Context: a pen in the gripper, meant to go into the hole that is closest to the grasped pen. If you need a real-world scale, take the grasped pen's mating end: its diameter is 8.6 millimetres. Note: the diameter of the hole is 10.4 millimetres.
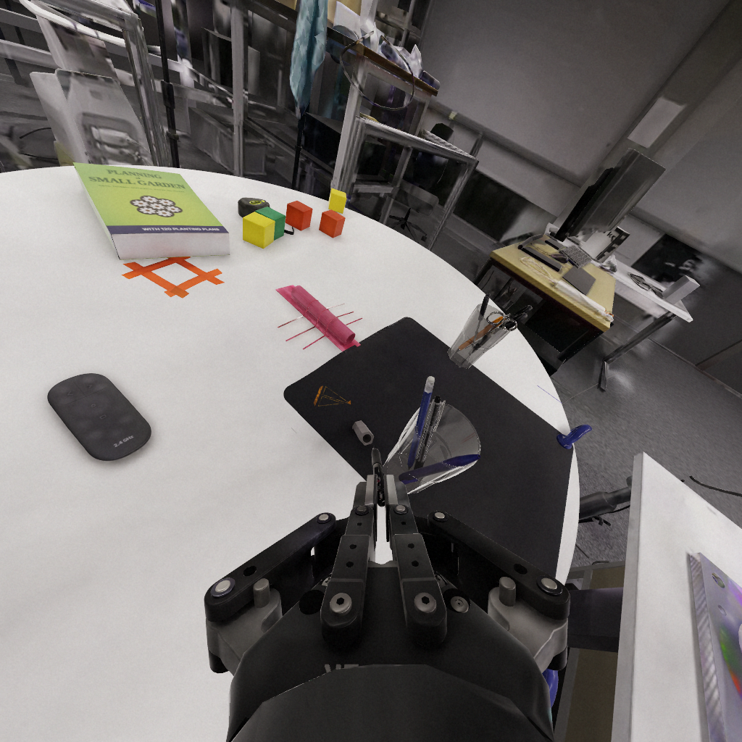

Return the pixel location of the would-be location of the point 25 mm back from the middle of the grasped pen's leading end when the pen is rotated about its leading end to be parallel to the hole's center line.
(380, 454)
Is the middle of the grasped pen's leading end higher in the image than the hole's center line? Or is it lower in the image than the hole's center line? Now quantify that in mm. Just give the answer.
Lower, 1.4 mm
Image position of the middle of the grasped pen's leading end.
(374, 446)
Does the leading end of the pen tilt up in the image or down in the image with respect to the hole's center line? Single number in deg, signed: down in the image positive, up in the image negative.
3
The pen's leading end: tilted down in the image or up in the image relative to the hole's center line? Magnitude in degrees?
Down, 3°
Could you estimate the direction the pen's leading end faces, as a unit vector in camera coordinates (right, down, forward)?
[-0.02, 0.01, 1.00]
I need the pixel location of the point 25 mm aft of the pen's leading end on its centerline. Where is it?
(375, 452)
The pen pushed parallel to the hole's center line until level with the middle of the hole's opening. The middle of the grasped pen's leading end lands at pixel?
(370, 439)
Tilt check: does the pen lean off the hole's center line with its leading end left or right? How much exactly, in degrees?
Right, 11°
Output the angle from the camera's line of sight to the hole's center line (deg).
20°
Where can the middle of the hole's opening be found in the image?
(367, 438)
